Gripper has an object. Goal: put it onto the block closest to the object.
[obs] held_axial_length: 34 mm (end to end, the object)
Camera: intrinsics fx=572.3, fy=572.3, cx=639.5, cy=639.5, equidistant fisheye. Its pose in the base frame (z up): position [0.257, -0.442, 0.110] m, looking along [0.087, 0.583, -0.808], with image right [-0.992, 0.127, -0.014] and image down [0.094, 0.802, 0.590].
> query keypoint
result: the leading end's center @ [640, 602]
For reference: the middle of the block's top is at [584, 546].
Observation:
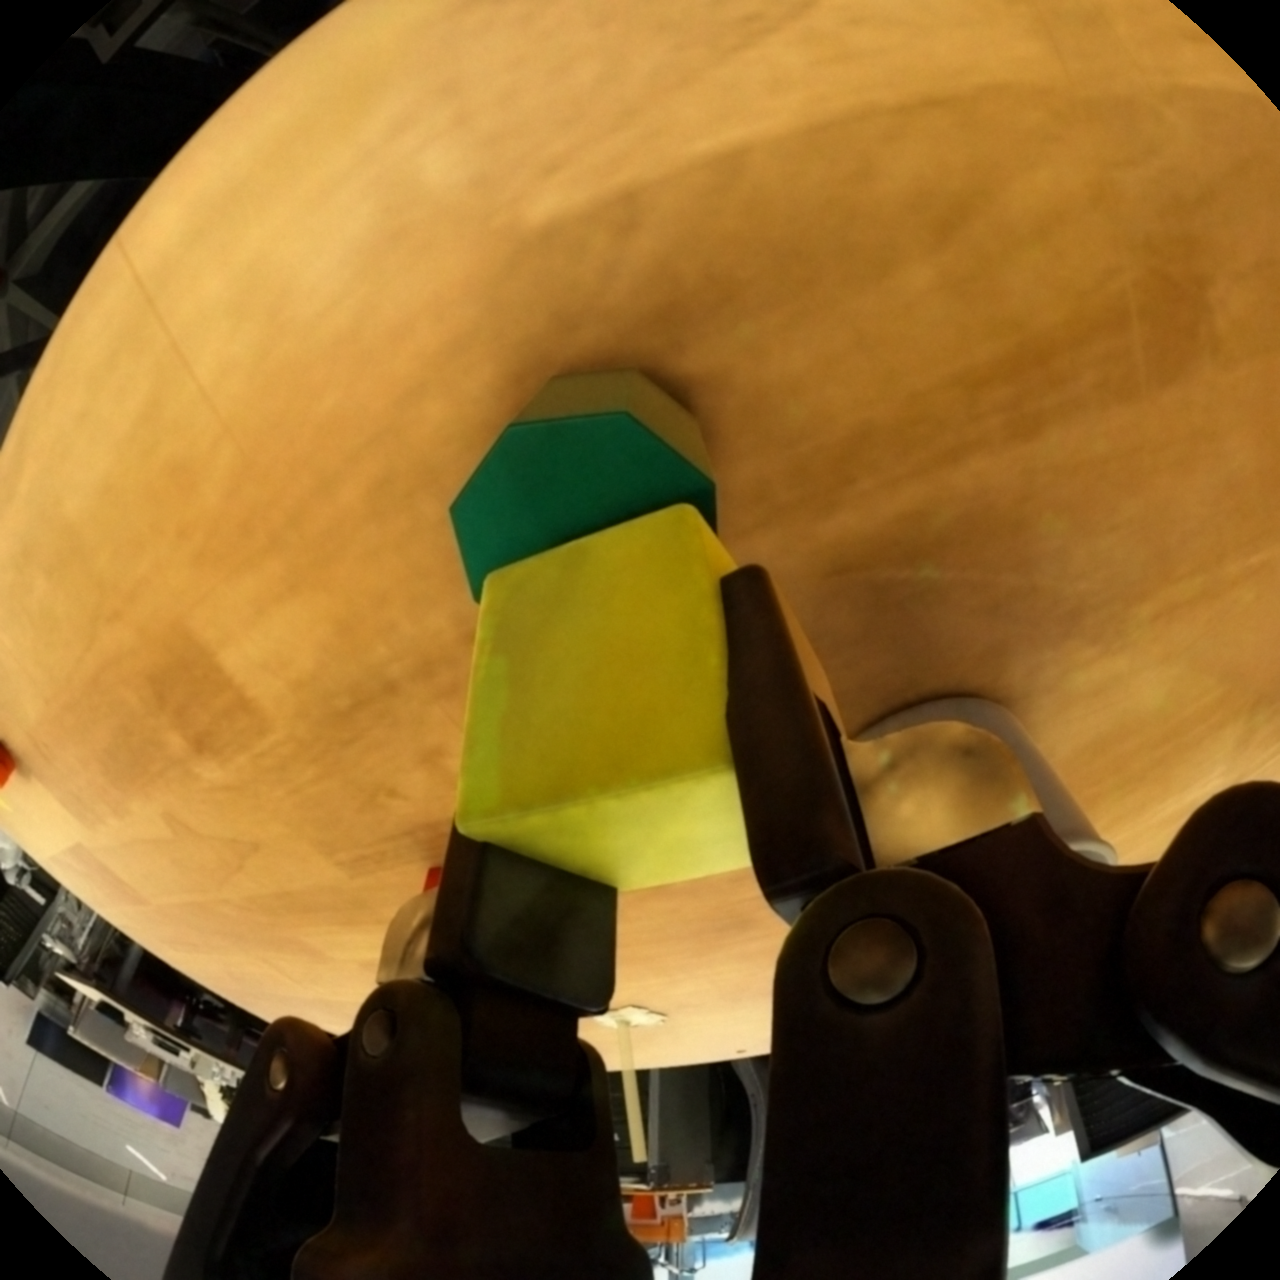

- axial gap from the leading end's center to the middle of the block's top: 6 mm
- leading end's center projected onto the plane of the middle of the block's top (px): [641, 579]

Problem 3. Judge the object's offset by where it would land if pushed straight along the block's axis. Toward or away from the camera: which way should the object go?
Toward the camera

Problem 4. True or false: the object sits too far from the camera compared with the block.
True

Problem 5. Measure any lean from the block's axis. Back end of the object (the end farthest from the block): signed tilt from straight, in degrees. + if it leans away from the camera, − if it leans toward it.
13°

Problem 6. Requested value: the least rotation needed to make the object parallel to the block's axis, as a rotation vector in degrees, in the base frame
[14, 4, 0]

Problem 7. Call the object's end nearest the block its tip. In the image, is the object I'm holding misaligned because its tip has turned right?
No

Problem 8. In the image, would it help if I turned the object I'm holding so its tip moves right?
Yes

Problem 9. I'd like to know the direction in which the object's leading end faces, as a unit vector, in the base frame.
[0.06, -0.24, -0.97]

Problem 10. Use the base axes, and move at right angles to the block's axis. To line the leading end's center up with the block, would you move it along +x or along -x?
+x

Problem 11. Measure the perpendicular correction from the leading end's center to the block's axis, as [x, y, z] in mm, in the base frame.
[7.2, -6.2, 0.0]
